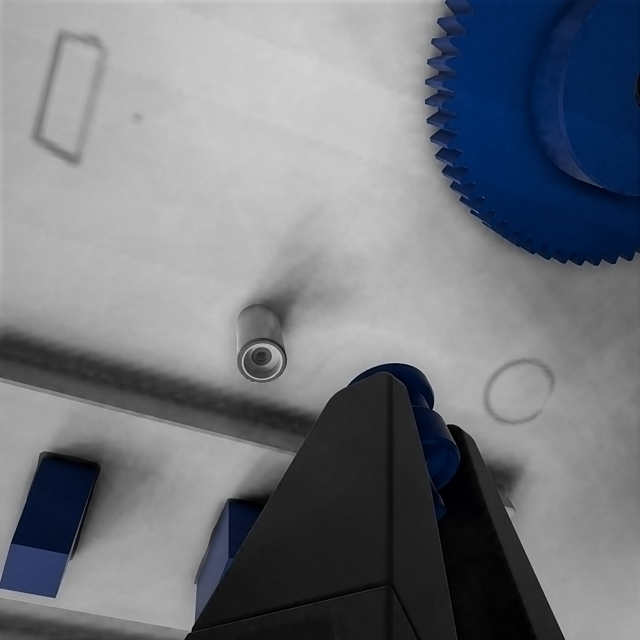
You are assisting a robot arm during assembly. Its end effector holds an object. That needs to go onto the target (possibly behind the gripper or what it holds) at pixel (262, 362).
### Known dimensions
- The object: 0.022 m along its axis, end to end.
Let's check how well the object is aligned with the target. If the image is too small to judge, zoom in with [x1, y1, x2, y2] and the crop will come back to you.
[190, 220, 560, 590]
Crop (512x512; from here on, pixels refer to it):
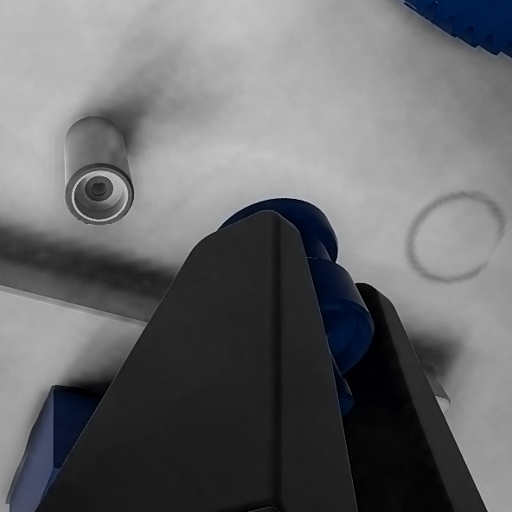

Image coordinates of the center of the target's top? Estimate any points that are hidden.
(99, 196)

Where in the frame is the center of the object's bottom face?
(268, 245)

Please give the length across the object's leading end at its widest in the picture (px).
130 px

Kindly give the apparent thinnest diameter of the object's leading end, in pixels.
90 px

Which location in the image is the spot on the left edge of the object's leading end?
(206, 264)

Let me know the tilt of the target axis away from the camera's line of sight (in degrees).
26 degrees

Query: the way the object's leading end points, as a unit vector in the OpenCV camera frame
[-0.21, -0.59, 0.78]

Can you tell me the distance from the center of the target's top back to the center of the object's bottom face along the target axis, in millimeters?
12.6 mm

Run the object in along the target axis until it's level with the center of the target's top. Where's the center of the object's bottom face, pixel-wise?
(246, 196)

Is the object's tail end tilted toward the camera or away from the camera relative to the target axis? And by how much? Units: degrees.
away, 15 degrees

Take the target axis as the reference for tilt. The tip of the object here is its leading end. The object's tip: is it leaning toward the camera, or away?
toward

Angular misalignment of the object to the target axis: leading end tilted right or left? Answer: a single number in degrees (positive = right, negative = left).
-1

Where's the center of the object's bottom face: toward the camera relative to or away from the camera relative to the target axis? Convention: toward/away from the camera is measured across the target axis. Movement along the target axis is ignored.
away

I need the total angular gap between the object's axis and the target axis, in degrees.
15 degrees
